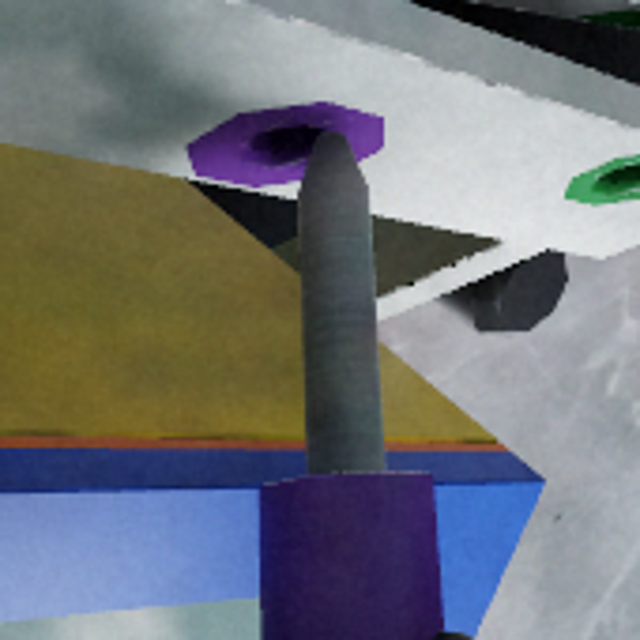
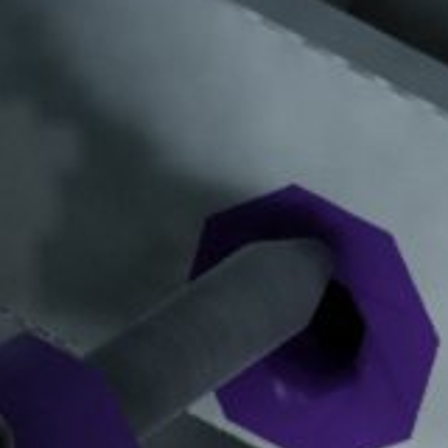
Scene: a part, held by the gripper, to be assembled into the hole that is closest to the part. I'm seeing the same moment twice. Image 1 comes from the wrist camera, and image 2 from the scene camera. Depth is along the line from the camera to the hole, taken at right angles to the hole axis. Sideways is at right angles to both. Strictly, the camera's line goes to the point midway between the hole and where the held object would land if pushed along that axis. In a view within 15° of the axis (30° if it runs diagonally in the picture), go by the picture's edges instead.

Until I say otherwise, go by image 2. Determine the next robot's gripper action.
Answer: Tilt the part's tail end 6° closer to the camera, pivoting on its leading end. Shift the part 3.3 mm down in the image and 4.3 mm farther from the camera. Then push it straight in.
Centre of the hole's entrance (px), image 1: [288, 147]
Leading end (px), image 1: [331, 135]
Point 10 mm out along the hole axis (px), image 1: [302, 255]
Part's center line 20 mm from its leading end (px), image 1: [341, 373]
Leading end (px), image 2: [319, 256]
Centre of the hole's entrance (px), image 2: [308, 327]
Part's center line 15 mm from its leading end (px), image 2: [178, 352]
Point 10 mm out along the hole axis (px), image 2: [224, 380]
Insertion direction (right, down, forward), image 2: [0.49, -0.31, 0.81]
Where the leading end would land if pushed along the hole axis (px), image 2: [329, 250]
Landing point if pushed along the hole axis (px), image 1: [329, 122]
